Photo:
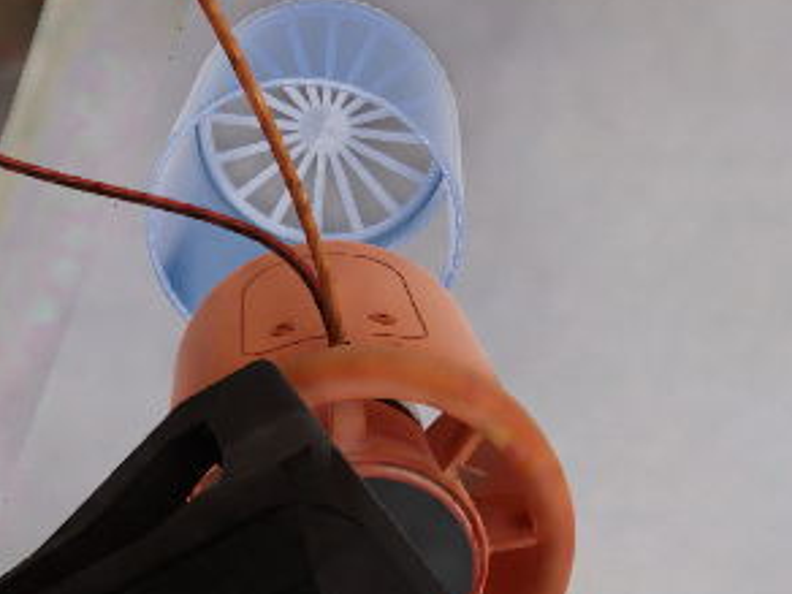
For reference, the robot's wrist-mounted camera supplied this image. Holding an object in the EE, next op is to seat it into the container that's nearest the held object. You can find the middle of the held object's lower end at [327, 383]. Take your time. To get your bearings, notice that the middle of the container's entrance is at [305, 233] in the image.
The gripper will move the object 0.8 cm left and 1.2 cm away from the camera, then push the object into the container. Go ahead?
Not yet. That move goes the wrong way. Swing the object's tail end 7° left and 6° away from the camera, pivoting on its leading end. Shift the object 0.8 cm left and 1.2 cm towards the camera. Then push it straight in.

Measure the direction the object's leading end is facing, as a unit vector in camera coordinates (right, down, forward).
[-0.11, -0.45, 0.89]

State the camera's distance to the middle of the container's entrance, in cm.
27.3 cm

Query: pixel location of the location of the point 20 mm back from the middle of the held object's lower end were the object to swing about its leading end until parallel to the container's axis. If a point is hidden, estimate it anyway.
[319, 448]

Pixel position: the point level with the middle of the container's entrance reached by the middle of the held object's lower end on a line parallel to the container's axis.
[338, 300]

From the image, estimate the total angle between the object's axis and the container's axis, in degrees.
9°
